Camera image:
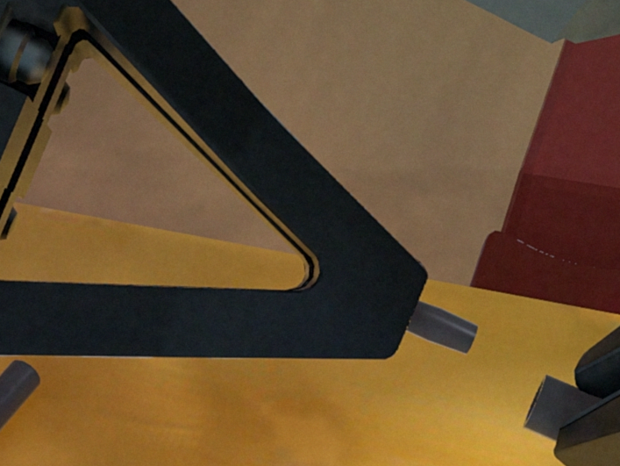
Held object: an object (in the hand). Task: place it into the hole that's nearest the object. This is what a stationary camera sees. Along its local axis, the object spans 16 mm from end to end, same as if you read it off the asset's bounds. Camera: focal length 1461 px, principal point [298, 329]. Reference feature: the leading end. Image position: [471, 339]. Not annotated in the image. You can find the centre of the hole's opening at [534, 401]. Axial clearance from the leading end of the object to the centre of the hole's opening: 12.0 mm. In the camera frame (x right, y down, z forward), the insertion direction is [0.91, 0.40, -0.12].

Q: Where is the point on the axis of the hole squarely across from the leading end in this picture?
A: [459, 368]

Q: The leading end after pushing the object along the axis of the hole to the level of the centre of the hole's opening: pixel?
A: [547, 372]

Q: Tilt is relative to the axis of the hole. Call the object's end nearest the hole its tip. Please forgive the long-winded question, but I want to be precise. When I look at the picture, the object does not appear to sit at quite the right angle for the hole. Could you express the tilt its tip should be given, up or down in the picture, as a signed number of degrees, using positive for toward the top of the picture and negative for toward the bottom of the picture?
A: -2°

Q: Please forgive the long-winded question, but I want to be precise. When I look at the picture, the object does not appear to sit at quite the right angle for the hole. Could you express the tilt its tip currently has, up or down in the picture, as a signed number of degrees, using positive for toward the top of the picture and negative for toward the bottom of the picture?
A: +2°

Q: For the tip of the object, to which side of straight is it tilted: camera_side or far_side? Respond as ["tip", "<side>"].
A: ["tip", "far_side"]

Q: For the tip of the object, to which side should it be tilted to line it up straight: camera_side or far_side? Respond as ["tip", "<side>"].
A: ["tip", "camera_side"]

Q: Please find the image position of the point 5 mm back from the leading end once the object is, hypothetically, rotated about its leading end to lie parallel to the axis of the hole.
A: [440, 326]

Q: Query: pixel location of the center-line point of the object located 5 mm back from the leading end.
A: [440, 327]

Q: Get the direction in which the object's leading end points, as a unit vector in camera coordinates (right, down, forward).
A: [0.93, 0.37, 0.04]

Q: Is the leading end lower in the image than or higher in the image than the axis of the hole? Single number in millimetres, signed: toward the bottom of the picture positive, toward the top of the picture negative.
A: -4.6

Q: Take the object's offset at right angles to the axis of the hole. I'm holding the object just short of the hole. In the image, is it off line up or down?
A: up

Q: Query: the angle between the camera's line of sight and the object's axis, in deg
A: 81 degrees

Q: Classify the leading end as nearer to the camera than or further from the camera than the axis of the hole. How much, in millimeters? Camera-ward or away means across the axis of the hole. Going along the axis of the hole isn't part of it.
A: Unclear from this view: somewhere between 8.0 mm nearer and 5.0 mm further. I'd look again from closer, or from another side.
